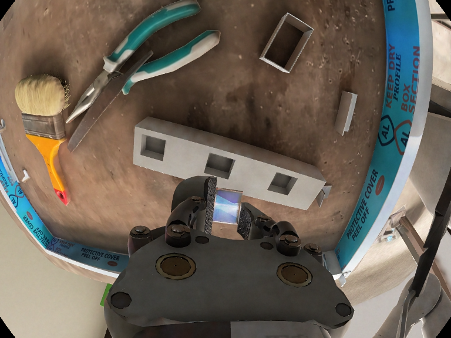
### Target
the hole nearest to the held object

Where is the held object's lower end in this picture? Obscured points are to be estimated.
(227, 197)

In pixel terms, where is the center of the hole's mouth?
(219, 166)

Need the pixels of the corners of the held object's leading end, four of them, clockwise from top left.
(216, 187), (242, 191), (238, 207), (213, 204)

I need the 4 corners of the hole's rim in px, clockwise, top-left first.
(209, 152), (235, 159), (228, 179), (203, 172)

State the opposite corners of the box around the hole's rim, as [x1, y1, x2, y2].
[203, 152, 235, 179]

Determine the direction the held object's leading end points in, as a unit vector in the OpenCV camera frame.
[0.06, -0.58, 0.81]

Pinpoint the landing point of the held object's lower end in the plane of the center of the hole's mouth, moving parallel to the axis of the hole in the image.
(228, 178)

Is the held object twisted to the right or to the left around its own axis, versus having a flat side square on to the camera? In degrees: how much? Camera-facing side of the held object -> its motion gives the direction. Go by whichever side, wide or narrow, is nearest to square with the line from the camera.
6 deg right

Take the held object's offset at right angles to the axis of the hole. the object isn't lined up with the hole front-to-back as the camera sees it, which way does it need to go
forward, toward the camera

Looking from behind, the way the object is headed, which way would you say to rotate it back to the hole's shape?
Clockwise.

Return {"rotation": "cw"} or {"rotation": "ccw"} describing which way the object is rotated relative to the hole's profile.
{"rotation": "ccw"}

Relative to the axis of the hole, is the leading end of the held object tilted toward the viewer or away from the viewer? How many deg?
4 deg toward

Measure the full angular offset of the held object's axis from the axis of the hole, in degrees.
4
